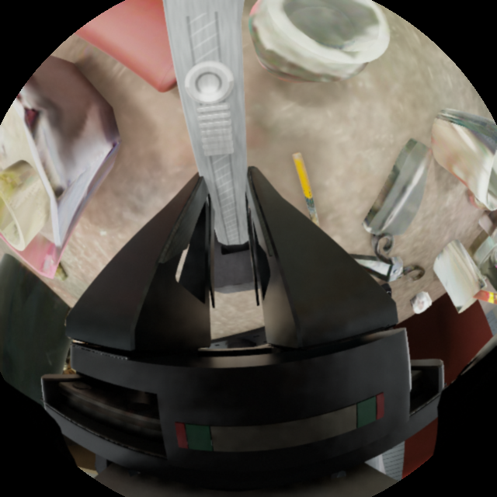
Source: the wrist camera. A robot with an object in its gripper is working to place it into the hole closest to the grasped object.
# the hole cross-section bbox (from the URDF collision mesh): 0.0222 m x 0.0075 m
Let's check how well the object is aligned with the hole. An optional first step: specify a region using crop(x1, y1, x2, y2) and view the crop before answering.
crop(140, 130, 290, 280)
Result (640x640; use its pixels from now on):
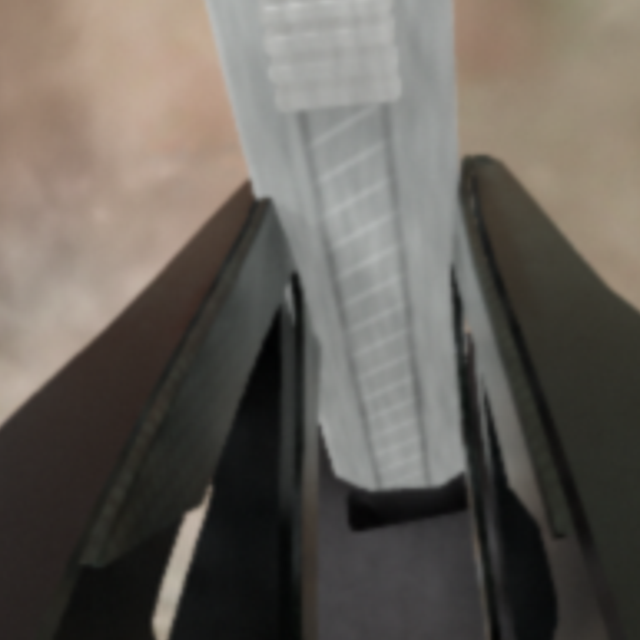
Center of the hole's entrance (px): [410, 499]
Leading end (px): [404, 474]
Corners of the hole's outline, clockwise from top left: [345, 491], [473, 464], [479, 507], [349, 533]
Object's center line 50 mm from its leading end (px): [369, 242]
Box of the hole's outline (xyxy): [345, 464, 479, 533]
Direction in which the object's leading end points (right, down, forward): [0.02, 0.49, 0.87]
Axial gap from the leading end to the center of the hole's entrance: 3 mm
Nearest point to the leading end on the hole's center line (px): [404, 493]
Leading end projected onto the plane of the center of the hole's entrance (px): [410, 481]
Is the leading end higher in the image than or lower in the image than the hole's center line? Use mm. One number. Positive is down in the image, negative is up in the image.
-3
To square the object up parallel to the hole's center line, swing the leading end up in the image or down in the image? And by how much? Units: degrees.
Up, 11°
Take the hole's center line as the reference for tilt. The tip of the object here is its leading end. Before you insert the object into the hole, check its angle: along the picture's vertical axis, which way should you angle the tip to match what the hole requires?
Up
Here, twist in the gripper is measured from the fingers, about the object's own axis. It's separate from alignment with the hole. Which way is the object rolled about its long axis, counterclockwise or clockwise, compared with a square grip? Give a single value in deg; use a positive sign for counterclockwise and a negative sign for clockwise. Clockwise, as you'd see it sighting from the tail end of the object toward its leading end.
-1
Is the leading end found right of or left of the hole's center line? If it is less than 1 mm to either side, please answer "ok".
ok
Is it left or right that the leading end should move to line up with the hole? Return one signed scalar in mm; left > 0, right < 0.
0
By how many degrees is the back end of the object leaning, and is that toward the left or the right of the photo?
13°, toward the right.
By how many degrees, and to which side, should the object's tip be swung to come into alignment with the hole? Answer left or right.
13 degrees, right
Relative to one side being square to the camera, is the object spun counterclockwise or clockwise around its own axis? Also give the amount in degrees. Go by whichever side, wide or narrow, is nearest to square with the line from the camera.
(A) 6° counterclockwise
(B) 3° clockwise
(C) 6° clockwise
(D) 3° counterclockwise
C
